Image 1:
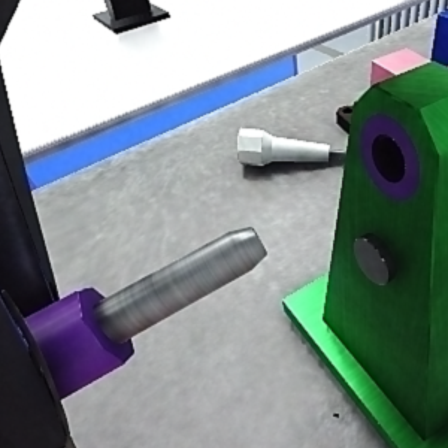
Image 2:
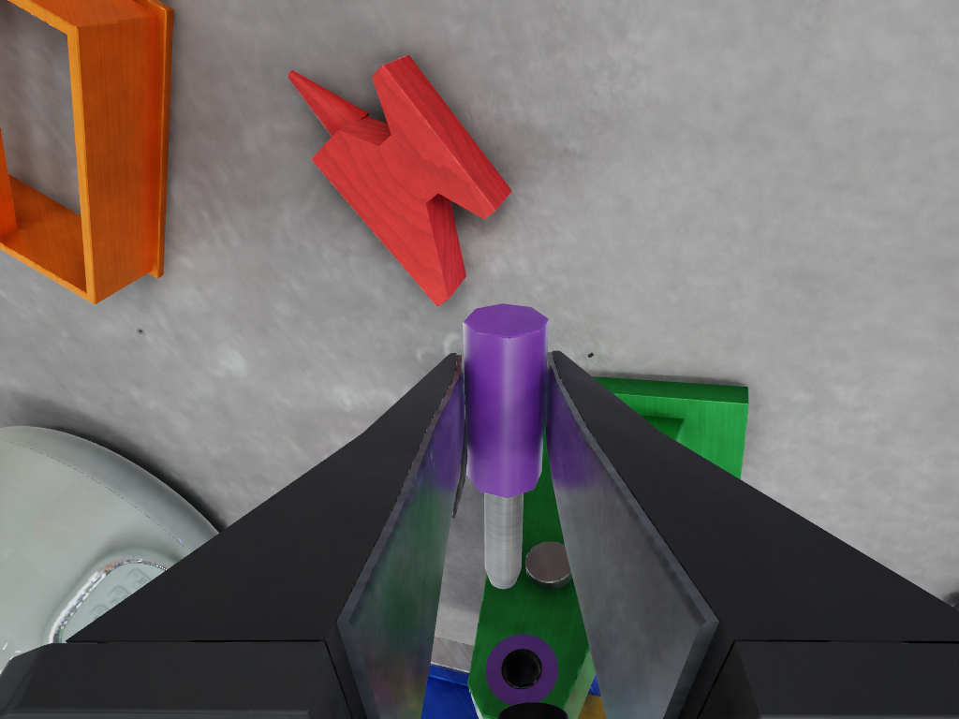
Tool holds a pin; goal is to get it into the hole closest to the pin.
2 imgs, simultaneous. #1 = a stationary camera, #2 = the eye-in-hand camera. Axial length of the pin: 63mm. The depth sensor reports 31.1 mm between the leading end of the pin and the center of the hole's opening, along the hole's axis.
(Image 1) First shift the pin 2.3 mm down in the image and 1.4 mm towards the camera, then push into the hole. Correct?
Not yet. That move goes the wrong way. Swing the pin's rear end 11° towards the camera, pivoting on its leading end. Move the pin 2.3 mm up in the image and 1.4 mm towards the camera. Then guide it straight in.
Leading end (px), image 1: (259,240)
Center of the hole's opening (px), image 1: (388,159)
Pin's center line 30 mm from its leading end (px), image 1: (103,326)
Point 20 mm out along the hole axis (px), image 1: (307,200)
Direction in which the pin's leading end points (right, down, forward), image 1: [0.86, -0.49, 0.15]
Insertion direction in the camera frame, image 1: [0.81, -0.48, 0.34]
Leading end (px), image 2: (502,579)
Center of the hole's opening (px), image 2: (521,668)
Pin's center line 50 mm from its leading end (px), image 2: (505,383)
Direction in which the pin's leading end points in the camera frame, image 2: [0.01, 0.89, 0.45]
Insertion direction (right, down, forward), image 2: [0.18, 0.83, 0.53]
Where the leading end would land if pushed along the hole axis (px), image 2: (522,657)
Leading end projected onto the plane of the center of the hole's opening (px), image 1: (389,171)
